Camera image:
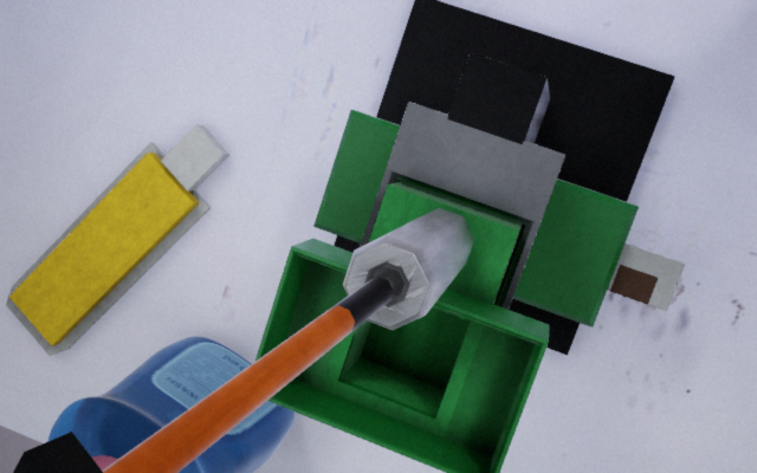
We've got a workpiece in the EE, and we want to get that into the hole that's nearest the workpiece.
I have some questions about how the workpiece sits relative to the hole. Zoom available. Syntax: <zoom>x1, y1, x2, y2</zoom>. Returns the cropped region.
<zoom>320, 210, 440, 330</zoom>
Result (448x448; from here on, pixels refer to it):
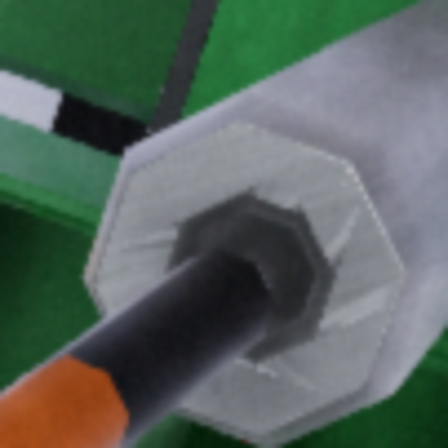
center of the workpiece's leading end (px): [239, 288]
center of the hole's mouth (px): [247, 280]
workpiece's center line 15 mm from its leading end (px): [154, 352]
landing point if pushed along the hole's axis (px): [246, 282]
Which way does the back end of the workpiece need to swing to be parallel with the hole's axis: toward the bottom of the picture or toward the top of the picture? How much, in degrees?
7.8 degrees up
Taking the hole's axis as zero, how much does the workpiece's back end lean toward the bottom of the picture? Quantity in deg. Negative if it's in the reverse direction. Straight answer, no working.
+7.8
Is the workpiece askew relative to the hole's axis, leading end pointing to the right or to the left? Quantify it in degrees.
10.7 degrees right
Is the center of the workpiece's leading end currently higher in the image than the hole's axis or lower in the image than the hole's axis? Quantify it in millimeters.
0.2 mm lower
